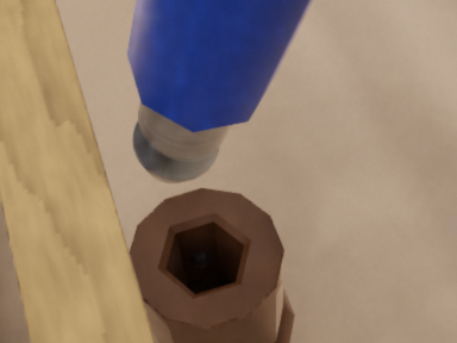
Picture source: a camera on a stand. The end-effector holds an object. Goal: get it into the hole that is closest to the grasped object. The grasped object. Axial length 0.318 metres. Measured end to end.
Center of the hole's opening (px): [201, 254]
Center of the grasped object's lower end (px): [170, 158]
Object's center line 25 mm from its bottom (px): [201, 63]
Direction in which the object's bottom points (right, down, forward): [-0.08, 0.35, 0.93]
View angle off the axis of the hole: 27 degrees
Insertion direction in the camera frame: [0.13, 0.47, 0.87]
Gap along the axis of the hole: 36 mm
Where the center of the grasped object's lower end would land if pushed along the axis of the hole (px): [182, 267]
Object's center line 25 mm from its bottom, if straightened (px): [156, 39]

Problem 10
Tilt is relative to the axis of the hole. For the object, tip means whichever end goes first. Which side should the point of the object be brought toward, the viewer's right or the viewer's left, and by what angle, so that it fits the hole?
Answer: The viewer's right, 11°

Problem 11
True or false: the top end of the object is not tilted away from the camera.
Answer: True

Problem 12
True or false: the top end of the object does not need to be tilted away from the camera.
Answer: False

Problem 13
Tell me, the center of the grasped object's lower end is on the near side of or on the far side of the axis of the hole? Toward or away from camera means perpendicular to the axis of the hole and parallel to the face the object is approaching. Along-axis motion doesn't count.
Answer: Near side
